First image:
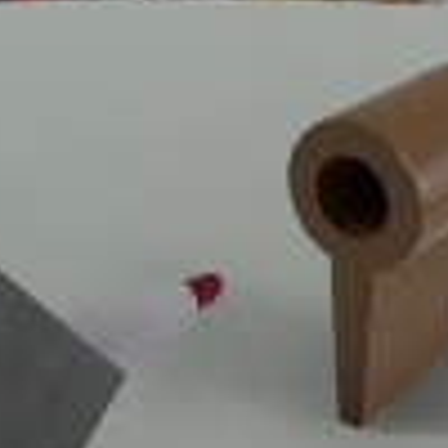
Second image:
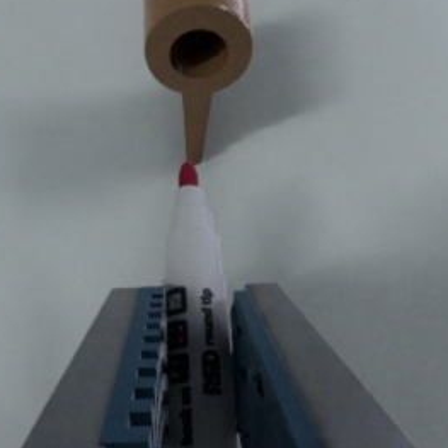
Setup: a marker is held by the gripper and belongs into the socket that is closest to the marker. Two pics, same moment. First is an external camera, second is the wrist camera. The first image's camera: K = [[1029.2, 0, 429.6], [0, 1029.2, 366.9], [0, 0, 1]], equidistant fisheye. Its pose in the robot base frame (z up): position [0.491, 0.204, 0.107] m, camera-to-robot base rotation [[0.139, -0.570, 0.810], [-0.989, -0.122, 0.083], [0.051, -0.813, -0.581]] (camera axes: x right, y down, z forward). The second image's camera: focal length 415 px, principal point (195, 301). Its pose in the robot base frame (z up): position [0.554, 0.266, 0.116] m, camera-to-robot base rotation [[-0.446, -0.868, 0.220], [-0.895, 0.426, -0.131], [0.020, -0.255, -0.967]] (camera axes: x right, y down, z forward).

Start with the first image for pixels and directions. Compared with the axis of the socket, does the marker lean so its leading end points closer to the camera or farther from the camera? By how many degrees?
farther, 1.9°
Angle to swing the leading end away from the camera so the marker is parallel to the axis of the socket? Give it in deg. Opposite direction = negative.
-1.9
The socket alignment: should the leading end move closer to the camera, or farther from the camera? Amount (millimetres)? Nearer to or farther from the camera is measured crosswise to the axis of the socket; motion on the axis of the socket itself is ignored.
closer, 4.6 mm
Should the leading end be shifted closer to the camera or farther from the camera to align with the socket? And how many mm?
closer, 4.6 mm
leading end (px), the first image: (220, 279)
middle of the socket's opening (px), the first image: (351, 198)
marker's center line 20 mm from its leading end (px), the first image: (108, 344)
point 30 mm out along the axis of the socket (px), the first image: (209, 285)
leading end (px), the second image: (187, 162)
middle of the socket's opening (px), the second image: (198, 55)
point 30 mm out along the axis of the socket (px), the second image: (205, 177)
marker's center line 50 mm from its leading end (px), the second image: (199, 406)
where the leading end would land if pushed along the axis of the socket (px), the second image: (183, 67)
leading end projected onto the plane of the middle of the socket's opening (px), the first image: (332, 210)
